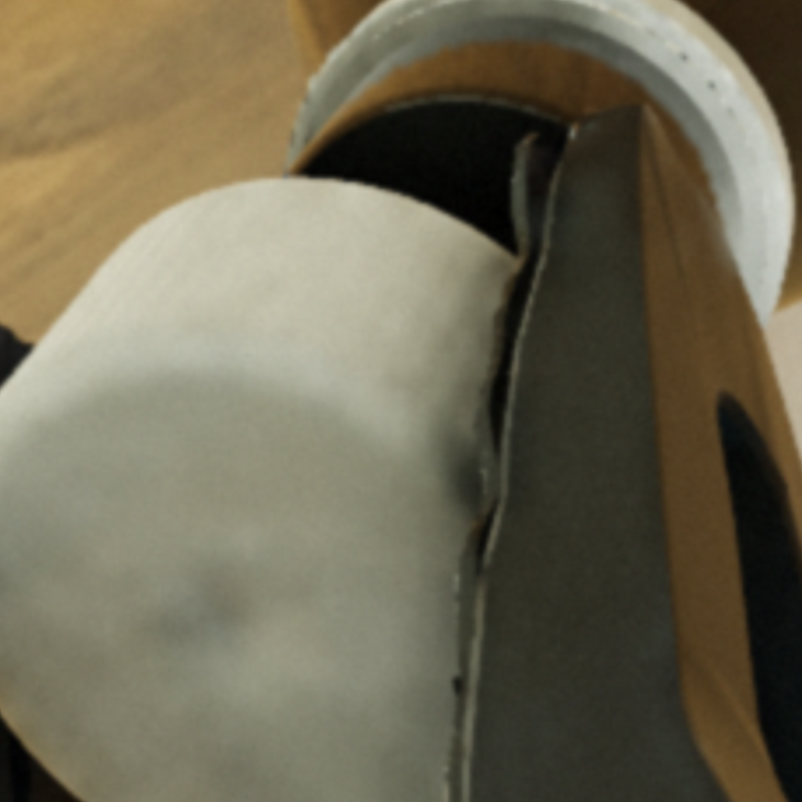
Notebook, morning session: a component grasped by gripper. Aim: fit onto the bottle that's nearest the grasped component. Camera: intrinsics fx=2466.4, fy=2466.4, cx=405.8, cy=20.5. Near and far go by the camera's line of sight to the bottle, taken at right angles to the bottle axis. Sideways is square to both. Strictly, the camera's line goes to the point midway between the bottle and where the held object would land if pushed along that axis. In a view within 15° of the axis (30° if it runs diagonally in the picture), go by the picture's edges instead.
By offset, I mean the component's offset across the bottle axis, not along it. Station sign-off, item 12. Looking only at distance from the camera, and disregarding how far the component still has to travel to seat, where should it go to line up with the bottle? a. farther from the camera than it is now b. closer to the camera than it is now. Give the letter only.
b
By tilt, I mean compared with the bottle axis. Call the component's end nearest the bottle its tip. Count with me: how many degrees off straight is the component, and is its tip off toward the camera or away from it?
5 degrees, toward the camera.
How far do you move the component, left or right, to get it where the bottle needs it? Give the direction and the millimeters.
2 mm right
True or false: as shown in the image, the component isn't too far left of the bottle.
False
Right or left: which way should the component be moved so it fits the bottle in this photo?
right
